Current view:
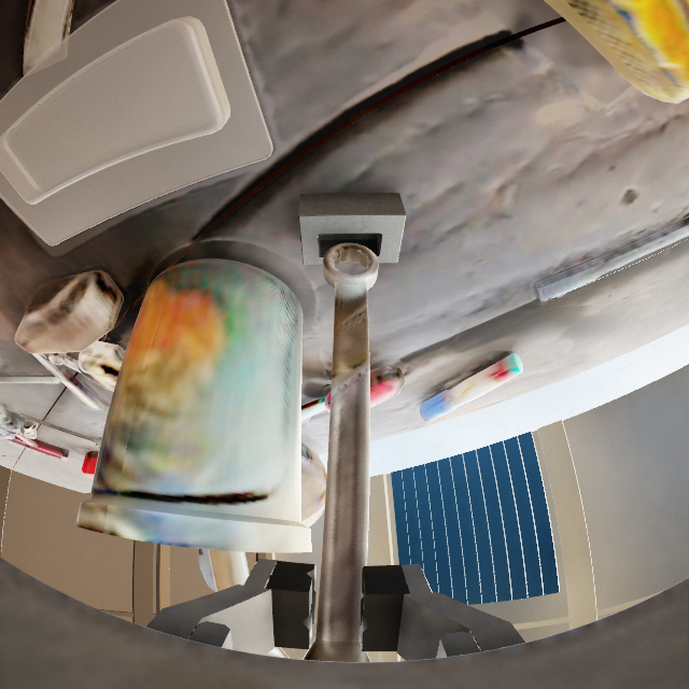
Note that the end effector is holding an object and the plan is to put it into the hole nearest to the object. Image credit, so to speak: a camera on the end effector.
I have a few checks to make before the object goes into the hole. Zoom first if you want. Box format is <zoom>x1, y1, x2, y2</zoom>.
<zoom>240, 200, 440, 400</zoom>
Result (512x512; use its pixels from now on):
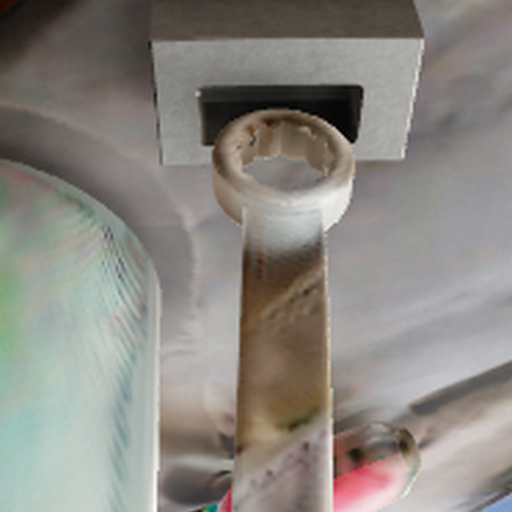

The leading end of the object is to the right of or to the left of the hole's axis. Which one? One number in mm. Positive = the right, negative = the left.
0.1

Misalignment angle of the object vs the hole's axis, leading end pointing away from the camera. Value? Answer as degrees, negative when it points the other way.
1

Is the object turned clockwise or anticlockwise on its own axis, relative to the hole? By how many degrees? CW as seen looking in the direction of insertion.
clockwise, 1°

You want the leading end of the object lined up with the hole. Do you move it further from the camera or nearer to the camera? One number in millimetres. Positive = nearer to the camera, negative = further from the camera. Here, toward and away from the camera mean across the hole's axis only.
-0.5

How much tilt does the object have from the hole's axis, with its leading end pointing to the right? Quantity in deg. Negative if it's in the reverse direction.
5

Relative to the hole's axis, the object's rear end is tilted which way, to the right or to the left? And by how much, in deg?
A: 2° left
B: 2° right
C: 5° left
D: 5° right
C

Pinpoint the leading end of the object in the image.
[281, 125]

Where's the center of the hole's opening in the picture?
[280, 115]

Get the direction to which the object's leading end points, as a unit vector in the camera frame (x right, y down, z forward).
[0.03, -0.84, 0.54]

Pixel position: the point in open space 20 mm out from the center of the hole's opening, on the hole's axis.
[288, 201]

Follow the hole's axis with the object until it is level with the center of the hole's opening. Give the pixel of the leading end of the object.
[280, 113]
